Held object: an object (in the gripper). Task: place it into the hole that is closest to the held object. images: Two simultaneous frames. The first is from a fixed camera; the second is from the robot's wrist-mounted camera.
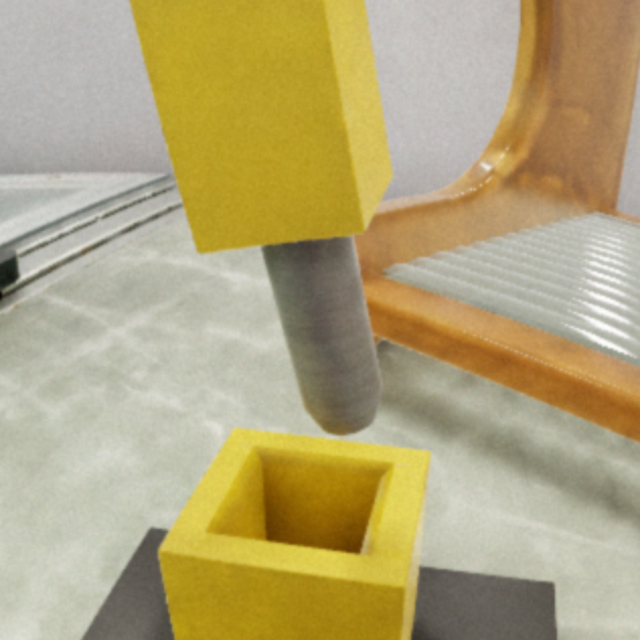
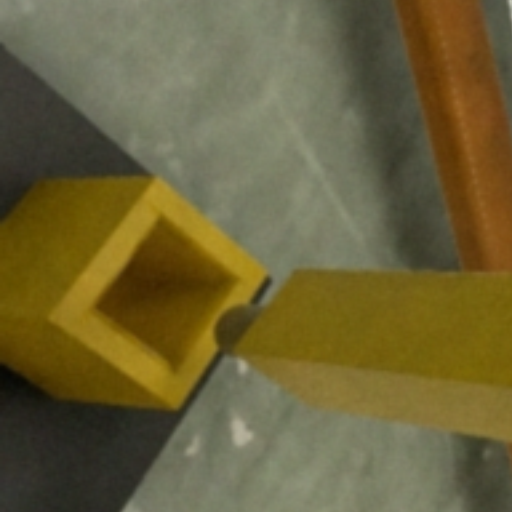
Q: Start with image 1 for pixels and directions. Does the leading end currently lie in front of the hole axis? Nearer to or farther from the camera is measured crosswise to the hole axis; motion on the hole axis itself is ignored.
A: yes
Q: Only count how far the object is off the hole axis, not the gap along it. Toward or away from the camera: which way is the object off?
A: Toward the camera
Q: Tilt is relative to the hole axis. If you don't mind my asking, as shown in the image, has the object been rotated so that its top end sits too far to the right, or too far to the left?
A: Its top end sits 13° too far to the left.
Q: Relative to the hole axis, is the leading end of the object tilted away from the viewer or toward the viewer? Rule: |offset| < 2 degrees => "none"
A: away
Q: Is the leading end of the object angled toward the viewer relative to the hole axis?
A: no
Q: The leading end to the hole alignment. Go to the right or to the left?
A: left
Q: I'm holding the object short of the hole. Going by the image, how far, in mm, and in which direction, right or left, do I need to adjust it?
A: 4.4 mm, left
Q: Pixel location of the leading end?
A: x=348, y=419
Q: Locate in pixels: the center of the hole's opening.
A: x=306, y=495
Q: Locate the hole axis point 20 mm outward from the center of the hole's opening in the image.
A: x=306, y=329
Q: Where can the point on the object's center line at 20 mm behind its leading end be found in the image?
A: x=305, y=234
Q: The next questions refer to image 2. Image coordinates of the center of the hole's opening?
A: x=168, y=293
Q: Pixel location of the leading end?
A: x=232, y=330
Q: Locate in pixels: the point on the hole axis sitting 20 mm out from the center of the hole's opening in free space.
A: x=256, y=296
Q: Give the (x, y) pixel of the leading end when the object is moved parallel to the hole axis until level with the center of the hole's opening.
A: x=180, y=327
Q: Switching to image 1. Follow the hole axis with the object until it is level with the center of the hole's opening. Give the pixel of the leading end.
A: x=345, y=515
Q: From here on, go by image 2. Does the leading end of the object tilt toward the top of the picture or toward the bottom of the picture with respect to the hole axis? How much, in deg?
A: 1 degree up
